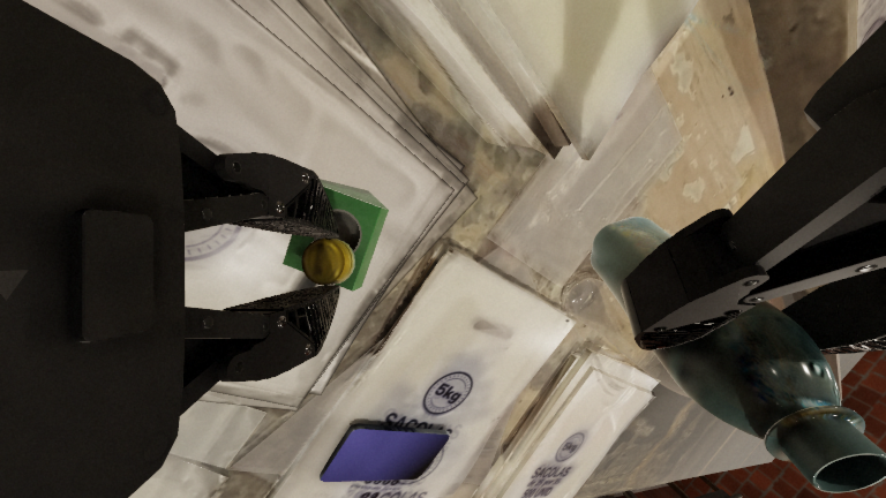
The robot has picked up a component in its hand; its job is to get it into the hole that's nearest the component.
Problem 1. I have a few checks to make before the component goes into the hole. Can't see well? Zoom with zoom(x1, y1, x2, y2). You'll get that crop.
zoom(230, 200, 410, 380)
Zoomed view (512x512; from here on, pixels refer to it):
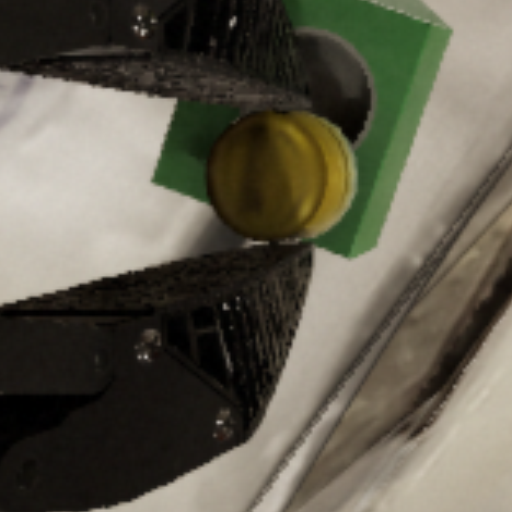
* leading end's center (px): x=295, y=175
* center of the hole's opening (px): x=306, y=98
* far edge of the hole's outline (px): x=244, y=105
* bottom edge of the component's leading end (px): x=301, y=240
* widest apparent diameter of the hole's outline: 131 px
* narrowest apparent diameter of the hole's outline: 126 px
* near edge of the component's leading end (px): x=357, y=168
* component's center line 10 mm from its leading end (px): x=273, y=176
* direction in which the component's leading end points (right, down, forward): [0.12, 0.03, 0.99]
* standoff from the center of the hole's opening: 3.3 mm
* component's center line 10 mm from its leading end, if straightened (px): x=275, y=179
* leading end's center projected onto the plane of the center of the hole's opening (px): x=302, y=174

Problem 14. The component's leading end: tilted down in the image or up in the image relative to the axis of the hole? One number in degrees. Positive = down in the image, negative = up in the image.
5

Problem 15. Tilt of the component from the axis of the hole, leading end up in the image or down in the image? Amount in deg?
5° down

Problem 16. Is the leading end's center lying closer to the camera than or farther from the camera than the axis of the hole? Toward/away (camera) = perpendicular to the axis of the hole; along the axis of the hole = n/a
farther

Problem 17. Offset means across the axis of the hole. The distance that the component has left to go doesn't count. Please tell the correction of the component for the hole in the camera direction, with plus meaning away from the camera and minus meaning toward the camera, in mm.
-3.2 mm

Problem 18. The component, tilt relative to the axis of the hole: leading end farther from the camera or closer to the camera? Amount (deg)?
2° closer
